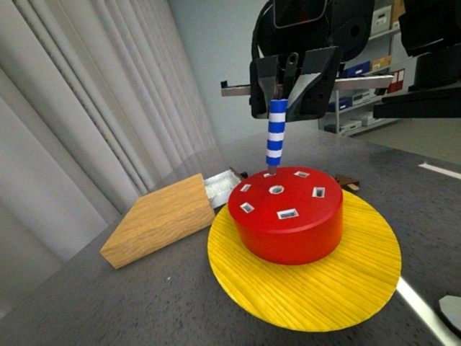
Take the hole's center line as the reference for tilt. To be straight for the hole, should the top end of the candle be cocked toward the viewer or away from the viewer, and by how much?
Away from the viewer, 5°
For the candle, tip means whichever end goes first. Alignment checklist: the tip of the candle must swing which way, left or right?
right
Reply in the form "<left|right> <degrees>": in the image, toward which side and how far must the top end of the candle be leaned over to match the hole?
left 15
